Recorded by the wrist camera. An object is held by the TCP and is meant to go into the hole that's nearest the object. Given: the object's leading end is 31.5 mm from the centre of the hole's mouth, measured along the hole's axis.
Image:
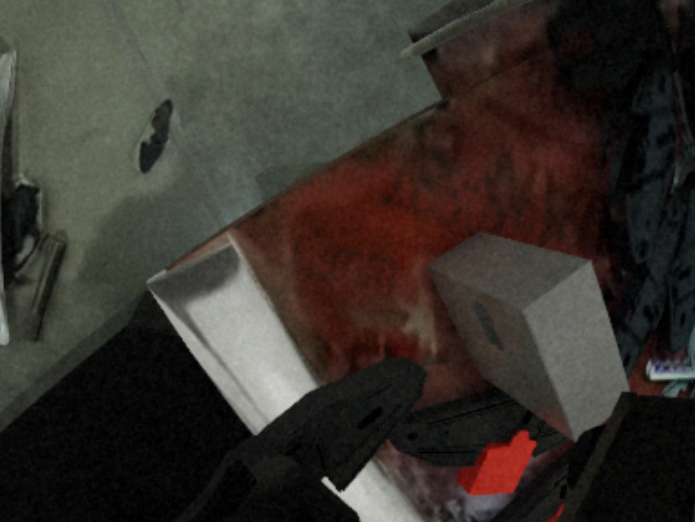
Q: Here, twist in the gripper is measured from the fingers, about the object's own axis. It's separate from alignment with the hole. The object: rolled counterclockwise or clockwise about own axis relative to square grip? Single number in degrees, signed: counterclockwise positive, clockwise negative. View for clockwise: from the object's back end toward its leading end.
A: -21
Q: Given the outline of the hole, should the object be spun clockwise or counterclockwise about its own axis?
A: Counterclockwise
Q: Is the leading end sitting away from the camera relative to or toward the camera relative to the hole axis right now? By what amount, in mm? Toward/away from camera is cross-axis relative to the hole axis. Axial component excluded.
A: Can't tell exactly from this view: somewhere between 1.0 mm away and 12.0 mm away. A closer look or another angle would help.
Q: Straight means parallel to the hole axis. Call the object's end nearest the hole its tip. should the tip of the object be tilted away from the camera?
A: no
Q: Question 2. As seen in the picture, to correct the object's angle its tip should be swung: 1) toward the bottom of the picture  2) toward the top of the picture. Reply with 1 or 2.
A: 1
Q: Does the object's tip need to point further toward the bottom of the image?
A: Yes
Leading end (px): (418, 365)
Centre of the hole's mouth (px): (486, 324)
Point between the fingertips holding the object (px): (275, 477)
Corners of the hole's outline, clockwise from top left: (468, 297), (483, 304), (504, 351), (489, 341)
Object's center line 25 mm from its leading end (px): (371, 406)
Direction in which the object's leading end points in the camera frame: [0.71, -0.57, 0.42]
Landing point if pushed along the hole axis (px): (481, 322)
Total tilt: 10°
